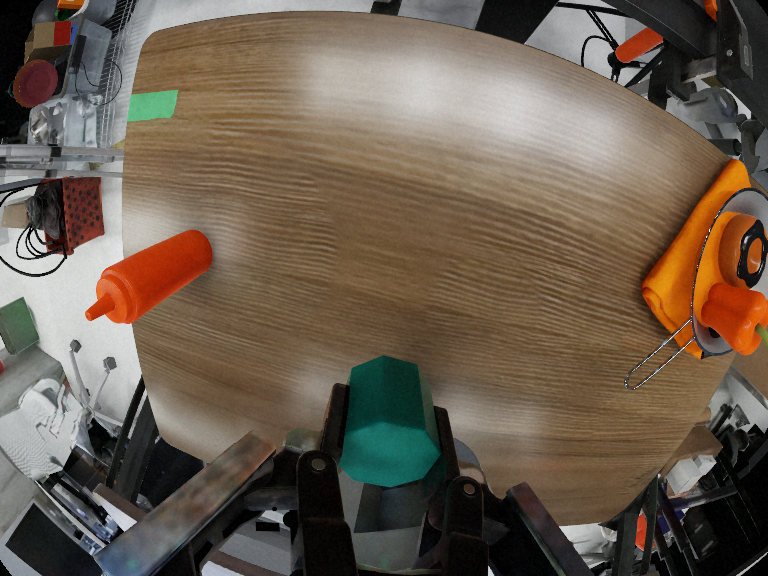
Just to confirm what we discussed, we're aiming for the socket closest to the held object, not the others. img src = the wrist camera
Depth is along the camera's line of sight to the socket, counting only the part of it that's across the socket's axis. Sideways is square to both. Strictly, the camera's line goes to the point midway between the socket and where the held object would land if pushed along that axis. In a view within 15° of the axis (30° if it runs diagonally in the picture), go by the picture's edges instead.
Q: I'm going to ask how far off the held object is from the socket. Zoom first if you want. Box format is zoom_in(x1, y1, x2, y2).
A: zoom_in(300, 336, 540, 576)
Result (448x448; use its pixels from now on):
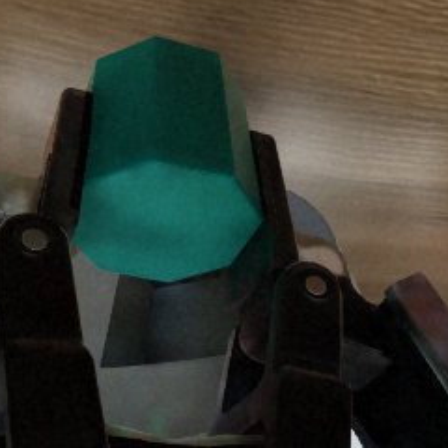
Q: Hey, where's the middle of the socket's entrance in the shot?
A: (177,296)
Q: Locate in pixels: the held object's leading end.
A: (196,206)
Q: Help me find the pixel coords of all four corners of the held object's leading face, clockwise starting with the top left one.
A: (161,160), (226,137), (241,263), (161,285)
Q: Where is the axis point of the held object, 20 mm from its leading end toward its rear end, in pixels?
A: (159,155)
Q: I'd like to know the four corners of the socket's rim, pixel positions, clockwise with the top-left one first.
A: (124,250), (248,223), (246,351), (99,368)
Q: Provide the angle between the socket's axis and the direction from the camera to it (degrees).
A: 42
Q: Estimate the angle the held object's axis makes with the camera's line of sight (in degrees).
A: 45
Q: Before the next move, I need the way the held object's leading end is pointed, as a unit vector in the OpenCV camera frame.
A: [0.45, 0.83, 0.33]
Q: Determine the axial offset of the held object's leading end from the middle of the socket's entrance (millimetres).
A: 30.9
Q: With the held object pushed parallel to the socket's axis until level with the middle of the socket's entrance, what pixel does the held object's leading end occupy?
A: (242,275)
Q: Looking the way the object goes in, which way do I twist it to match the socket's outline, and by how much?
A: Clockwise, 5°
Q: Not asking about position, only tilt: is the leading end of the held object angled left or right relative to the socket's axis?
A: Right
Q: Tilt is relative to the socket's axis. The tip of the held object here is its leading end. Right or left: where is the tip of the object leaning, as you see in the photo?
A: right
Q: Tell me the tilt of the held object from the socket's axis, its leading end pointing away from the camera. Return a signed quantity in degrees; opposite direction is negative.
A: 3
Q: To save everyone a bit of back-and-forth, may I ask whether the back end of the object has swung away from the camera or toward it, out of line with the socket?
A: Toward
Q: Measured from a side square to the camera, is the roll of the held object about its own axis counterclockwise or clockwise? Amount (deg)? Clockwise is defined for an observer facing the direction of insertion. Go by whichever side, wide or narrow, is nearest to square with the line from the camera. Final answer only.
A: 24 degrees clockwise
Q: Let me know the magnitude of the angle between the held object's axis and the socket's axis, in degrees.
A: 5
